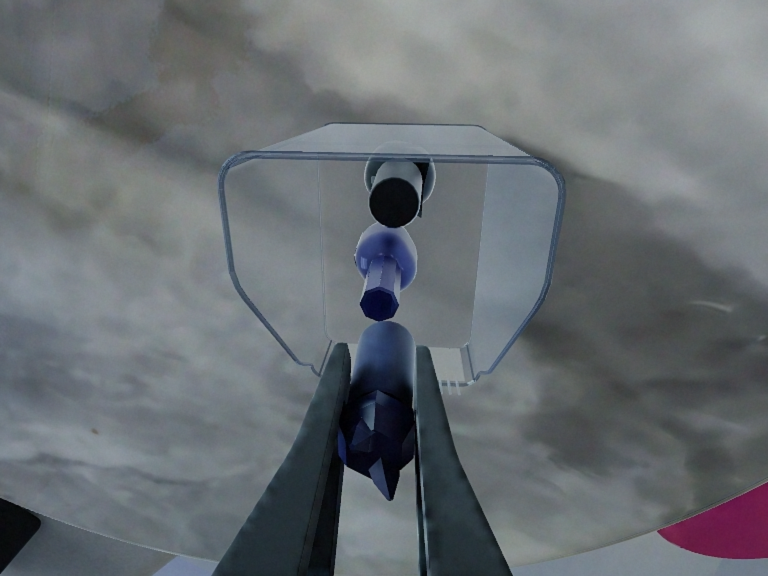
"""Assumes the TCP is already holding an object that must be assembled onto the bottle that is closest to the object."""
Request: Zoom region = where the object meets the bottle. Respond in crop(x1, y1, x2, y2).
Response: crop(280, 250, 480, 450)
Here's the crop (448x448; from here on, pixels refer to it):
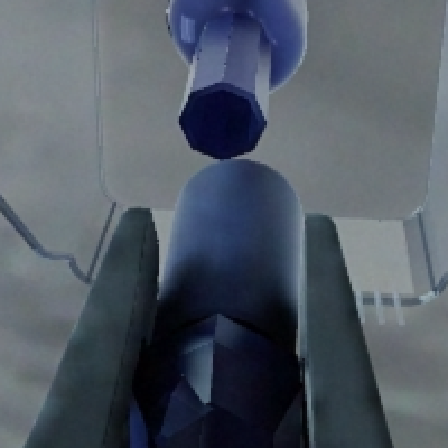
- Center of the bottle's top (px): (222, 122)
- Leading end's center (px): (238, 215)
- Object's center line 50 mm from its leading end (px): (213, 429)
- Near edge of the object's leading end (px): (248, 158)
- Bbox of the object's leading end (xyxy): [175, 158, 302, 269]
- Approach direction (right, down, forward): [0.07, -0.40, 0.92]
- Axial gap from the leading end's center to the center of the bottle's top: 0.0235 m
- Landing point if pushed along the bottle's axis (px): (247, 149)
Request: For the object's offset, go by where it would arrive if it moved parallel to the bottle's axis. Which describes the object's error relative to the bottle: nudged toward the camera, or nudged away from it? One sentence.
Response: It's nudged away from the camera.
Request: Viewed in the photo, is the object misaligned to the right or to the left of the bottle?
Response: Right
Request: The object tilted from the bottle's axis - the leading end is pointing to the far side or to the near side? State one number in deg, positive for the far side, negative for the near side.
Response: 1.5
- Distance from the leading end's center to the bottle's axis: 0.0069 m
